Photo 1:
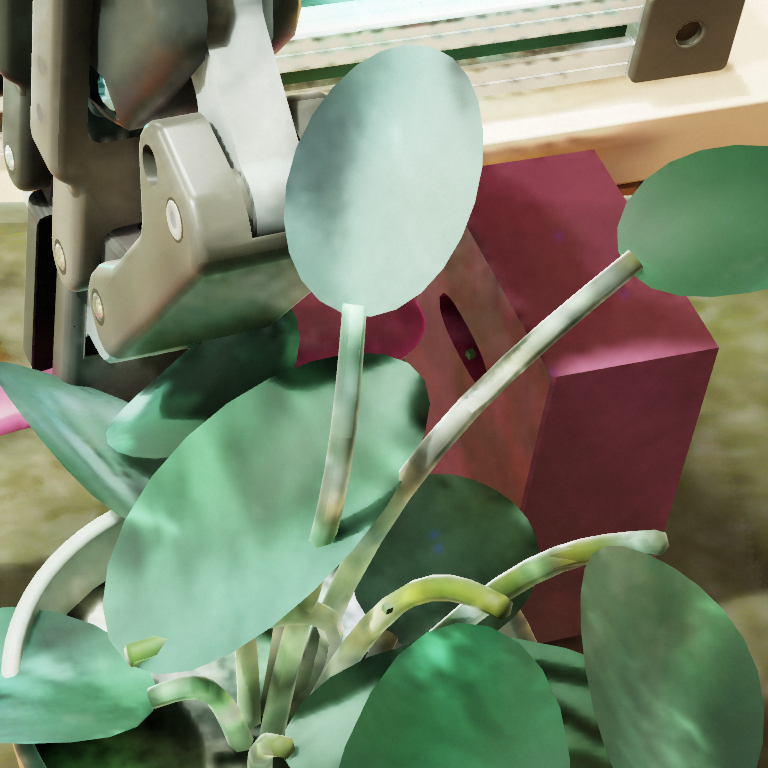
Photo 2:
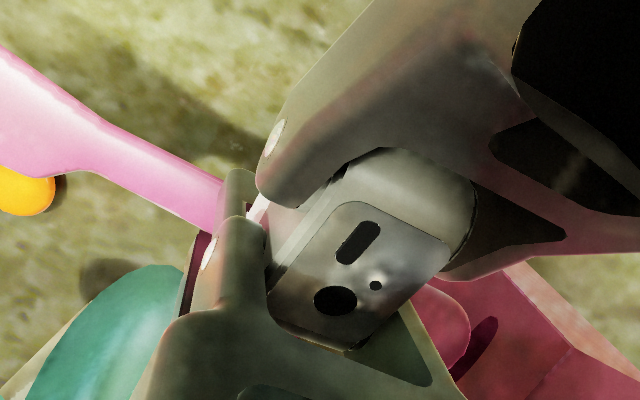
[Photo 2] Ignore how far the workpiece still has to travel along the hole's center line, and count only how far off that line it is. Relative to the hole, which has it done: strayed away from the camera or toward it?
toward
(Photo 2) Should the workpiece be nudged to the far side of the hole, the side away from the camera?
Yes
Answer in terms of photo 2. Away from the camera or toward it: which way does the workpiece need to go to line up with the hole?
away
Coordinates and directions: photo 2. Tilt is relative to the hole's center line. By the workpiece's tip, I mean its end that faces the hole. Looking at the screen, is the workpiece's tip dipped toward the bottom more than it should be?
Yes
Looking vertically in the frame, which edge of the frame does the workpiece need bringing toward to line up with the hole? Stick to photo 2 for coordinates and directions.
The top edge
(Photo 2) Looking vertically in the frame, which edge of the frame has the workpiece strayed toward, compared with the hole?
The bottom edge
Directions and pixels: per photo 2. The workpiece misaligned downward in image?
Yes
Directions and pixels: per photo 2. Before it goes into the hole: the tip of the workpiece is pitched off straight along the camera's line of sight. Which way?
Toward the lens
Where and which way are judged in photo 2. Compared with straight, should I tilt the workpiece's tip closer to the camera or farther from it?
Farther from the camera.
